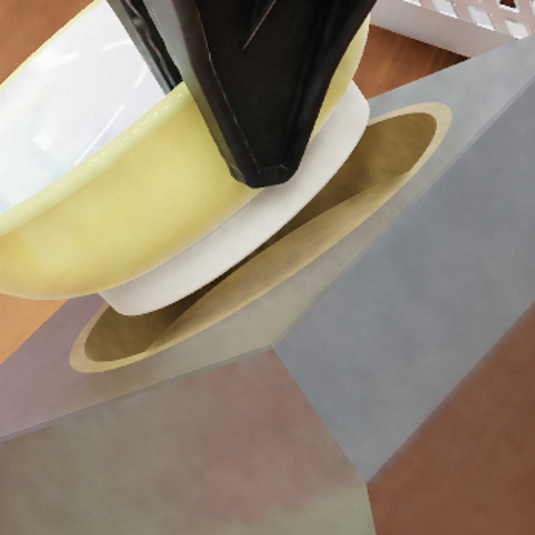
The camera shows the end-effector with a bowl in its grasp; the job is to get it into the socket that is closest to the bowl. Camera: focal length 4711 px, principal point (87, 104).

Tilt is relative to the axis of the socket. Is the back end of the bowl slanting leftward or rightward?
It slants leftward.
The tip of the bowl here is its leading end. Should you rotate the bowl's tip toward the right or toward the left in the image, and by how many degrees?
Toward the left, 6°
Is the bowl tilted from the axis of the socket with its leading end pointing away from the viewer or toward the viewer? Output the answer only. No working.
Away
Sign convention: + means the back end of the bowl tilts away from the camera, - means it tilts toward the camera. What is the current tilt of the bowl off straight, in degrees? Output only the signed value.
-3
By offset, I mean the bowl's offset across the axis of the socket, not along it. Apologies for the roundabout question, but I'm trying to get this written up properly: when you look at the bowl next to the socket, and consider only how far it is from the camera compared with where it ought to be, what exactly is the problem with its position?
It's too close to the camera
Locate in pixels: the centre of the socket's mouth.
(259, 235)
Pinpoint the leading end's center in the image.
(242, 207)
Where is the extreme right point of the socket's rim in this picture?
(433, 116)
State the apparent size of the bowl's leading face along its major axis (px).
326
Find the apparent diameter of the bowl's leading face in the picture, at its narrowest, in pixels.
81
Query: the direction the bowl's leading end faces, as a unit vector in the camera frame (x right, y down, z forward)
[0.63, 0.75, 0.21]
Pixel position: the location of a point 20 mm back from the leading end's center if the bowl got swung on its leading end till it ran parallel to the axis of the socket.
(189, 129)
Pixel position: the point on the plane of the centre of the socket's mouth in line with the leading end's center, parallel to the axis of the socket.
(263, 238)
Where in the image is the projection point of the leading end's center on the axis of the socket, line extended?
(238, 204)
